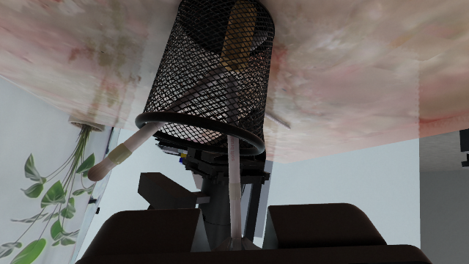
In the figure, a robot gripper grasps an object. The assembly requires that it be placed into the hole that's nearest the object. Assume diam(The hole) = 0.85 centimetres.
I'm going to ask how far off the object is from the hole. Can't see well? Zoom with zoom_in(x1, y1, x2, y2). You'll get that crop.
zoom_in(180, 40, 280, 140)
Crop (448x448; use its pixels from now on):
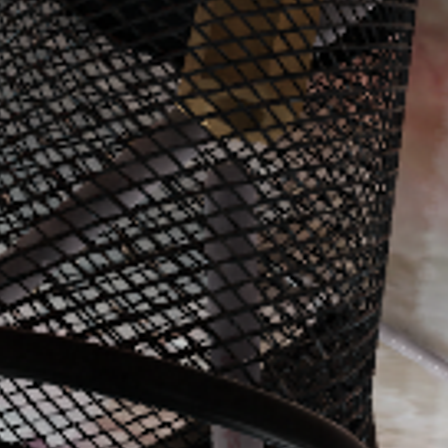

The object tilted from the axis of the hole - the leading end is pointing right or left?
left

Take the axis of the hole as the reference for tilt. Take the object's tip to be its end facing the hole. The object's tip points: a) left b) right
a

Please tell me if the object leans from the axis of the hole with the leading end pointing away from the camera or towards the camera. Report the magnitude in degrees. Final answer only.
towards, 14.0°

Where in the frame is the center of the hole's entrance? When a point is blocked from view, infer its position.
[236, 113]

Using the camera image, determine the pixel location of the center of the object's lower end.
[228, 162]

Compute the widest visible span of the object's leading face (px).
42 px

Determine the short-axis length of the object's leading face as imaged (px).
9 px

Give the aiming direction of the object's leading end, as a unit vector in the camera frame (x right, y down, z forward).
[-0.03, -1.00, -0.02]

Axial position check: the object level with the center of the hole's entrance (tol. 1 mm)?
no

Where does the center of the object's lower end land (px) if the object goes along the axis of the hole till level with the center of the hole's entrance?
[240, 107]

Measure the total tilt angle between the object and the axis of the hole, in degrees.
19.4°
